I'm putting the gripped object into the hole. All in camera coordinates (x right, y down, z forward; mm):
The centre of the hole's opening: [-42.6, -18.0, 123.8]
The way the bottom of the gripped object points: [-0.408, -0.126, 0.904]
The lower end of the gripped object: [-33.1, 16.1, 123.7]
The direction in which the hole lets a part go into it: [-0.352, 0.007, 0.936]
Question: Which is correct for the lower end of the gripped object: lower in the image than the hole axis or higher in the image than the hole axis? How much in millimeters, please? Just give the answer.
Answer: lower, 34.1 mm
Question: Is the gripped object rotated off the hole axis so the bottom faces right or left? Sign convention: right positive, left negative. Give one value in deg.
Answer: -4
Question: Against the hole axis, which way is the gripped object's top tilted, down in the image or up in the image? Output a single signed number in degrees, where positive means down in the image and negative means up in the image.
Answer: 8
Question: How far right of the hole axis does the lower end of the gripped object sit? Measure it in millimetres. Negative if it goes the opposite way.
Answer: 8.9
